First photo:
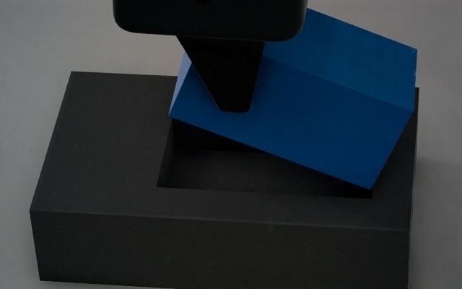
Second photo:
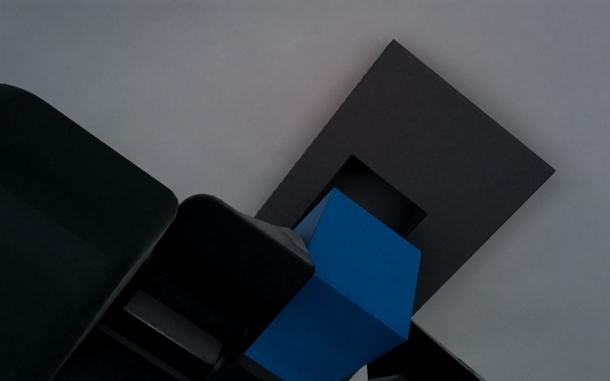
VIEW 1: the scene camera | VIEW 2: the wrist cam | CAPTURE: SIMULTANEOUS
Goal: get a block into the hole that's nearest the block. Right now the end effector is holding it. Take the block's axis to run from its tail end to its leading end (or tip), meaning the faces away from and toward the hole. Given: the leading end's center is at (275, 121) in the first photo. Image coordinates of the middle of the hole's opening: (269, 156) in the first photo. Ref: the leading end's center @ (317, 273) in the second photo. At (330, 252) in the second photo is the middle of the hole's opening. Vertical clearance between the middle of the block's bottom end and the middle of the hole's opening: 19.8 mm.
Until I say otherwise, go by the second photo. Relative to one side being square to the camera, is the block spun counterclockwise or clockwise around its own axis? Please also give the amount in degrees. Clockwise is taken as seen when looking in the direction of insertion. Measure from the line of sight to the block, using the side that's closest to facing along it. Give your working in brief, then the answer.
Across its leading end, its midline runs from (278, 245) to (356, 300)
Square to the camera, that would run from (272, 255) to (363, 291)
So it's rolled about 19° clockwise
=> clockwise, 19 deg
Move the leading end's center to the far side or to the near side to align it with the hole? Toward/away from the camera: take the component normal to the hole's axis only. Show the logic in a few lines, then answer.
The second photo: leading end at (317, 273), hole at (330, 252)
The first photo: leading end at (275, 121), hole at (269, 156)
Let g be the gap along the axis, d the offset away from the second photo's camera, and s the offset to the right in the second photo
s ≈ -3.5 mm
In the second photo it looks 9.2 mm out along the axis: 0.39 g + 0.92 d + 0.02 s = 9.2
In the first photo it looks 13.1 mm out along the axis: 0.75 g + 0.22 d + 0.62 s = 13.1
Solving: g = 19.9 mm, d = 1.7 mm
=> near side
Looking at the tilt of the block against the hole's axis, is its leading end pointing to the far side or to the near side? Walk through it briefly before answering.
Leading end at (317, 273)
30 mm back along its center line: (295, 331)
If it were straight, that would be at (309, 310)
The difference has a component of 27.2 px to the far side
At about 2.5 px/mm, that's 27.2 / 2.5 = 10.9 mm
Its tail end leans asin(10.9 / 30) = 21° that way, so its leading end points to the near side
=> near side
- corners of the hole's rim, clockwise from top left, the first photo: (172, 117), (378, 127), (371, 198), (156, 187)
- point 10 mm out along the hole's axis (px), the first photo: (268, 137)
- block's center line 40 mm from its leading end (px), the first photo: (314, 41)
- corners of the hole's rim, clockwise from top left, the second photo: (351, 154), (428, 214), (311, 340), (242, 288)
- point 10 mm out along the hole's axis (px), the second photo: (328, 261)
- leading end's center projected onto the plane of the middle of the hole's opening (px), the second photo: (322, 254)
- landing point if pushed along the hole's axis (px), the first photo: (276, 161)
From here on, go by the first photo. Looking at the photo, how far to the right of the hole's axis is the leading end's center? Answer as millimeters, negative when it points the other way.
2.8
